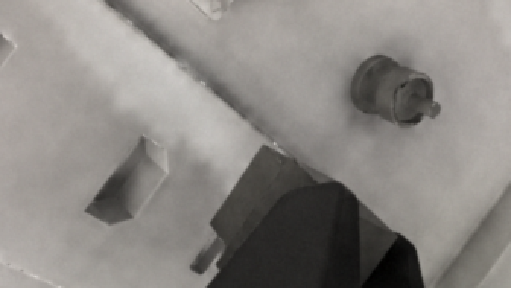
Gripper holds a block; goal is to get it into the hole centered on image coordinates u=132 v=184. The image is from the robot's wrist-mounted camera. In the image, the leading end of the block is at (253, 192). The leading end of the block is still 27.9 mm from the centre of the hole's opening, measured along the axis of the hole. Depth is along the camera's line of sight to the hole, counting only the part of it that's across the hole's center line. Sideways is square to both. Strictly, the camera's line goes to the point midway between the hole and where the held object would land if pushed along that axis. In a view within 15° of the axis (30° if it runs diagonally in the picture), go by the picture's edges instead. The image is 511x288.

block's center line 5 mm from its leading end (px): (265, 206)
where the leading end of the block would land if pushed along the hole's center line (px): (182, 137)
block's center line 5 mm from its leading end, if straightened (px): (268, 204)
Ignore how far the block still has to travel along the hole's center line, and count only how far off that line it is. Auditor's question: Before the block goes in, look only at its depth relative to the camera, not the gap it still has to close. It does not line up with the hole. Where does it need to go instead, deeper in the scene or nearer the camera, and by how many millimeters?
Nearer the camera, 1.1 mm
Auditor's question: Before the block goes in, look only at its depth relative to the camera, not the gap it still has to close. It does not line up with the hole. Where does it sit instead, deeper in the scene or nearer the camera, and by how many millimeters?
Deeper in the scene, 1.1 mm
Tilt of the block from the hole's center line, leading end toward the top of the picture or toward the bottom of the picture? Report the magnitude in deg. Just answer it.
8° up
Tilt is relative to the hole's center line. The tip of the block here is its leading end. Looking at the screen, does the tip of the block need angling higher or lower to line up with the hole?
Lower
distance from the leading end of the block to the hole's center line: 13.7 mm
